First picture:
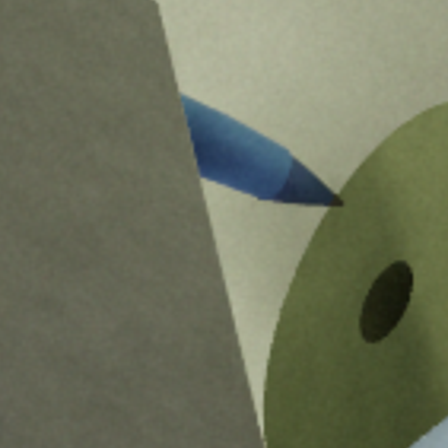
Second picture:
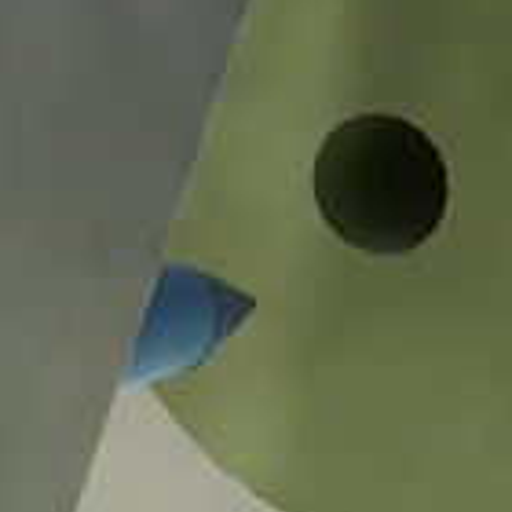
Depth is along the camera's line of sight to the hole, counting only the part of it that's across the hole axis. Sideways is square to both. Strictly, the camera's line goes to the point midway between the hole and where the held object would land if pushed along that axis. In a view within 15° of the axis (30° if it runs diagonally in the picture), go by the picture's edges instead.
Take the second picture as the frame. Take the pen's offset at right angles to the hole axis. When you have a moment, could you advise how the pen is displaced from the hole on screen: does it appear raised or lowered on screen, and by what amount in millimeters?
Lowered, 4.5 mm
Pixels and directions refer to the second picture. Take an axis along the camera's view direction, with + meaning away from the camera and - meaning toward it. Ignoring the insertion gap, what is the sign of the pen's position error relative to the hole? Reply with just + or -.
+
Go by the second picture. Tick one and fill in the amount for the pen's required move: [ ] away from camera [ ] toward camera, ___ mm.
Toward camera, 7.3 mm
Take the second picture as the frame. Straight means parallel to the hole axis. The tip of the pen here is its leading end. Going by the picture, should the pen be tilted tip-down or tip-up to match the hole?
tip-up
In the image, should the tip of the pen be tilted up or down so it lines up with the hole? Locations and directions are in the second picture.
up
